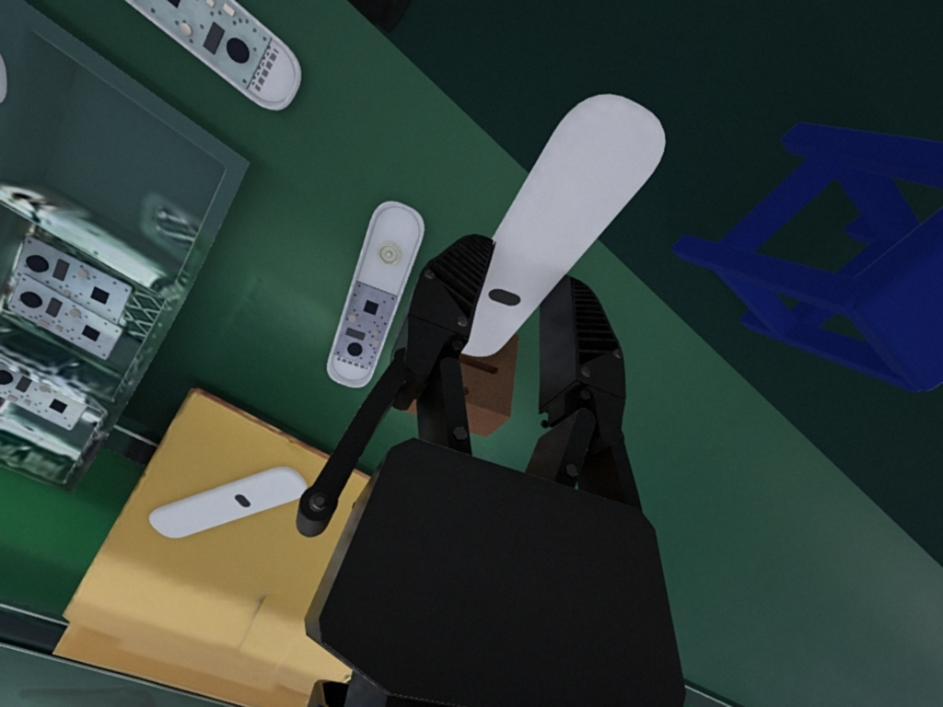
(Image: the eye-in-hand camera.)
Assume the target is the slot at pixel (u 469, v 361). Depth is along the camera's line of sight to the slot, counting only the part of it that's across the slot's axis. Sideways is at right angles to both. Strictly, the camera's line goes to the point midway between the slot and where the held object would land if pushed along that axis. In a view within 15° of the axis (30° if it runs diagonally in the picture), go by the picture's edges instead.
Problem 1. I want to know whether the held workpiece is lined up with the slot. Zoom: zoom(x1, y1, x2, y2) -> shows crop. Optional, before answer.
zoom(350, 190, 610, 450)
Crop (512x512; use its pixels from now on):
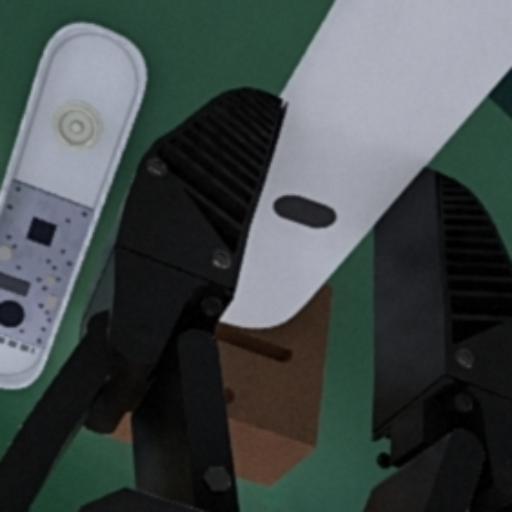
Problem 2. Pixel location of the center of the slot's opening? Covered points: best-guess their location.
(236, 338)
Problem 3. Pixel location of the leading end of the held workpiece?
(222, 318)
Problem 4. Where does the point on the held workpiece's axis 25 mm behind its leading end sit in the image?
(253, 275)
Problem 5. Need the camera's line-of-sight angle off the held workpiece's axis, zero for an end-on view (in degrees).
37.7
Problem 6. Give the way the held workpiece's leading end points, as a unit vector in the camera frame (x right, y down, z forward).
[-0.38, 0.49, 0.79]
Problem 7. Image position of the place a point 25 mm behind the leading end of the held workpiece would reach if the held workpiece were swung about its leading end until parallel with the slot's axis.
(252, 274)
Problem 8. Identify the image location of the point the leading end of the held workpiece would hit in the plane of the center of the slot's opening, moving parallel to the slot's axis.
(217, 324)
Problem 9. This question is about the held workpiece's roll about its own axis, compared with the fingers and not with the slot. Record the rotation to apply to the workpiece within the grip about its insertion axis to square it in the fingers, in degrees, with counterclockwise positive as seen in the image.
-5.6°
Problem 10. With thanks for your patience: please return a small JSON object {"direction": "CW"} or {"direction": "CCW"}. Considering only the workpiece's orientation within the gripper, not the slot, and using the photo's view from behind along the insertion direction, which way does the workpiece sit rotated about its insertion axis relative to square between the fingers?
{"direction": "CCW"}
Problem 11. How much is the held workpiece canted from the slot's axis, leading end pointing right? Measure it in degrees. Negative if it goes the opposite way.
-0.4
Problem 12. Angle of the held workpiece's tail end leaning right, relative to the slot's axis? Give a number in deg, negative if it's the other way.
0.4
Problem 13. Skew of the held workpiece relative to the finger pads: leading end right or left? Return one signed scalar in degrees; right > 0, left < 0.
0.2
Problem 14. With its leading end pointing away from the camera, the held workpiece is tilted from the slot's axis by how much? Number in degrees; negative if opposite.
0.2
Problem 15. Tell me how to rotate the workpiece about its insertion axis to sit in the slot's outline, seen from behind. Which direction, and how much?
Clockwise, 4.7 degrees
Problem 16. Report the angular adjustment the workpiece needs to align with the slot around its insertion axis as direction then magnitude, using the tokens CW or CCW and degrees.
CW 4.7
